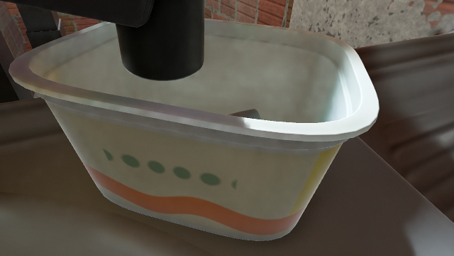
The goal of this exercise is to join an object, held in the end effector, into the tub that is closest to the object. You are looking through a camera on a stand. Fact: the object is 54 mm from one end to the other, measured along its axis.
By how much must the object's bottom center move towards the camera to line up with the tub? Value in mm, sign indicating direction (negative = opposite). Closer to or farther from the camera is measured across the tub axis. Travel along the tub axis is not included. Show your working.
Bottom at (164, 61), tub at (205, 49)
Gap along the axis ≈ 3.7 mm
Pushed straight in, it lands at (165, 72)
Its miss has a component of 22.5 px towards the camera
Scale that way ≈ 1.11 px/mm
Offset = 22.5 / 1.11 = 20.3 mm
Answer: -20.3
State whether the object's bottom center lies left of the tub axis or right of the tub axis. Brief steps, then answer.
Bottom at (164, 61), tub at (205, 49)
Gap along the axis ≈ 3.7 mm
Pushed straight in, it lands at (165, 72)
Its miss has a component of 40.8 px left
Scale that way ≈ 2.92 px/mm
Offset = 40.8 / 2.92 = 14.0 mm
Answer: left
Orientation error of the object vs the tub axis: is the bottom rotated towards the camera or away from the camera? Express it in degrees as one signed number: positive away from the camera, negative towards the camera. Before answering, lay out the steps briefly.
If it were straight, the object would be seen about 68° from end-on
It's seen about 62° from end-on
Its upper end leans 68 - 62 = 6° towards the camera, so its bottom points away from the camera
Answer: 6
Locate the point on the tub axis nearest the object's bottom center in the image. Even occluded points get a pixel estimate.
(205, 39)
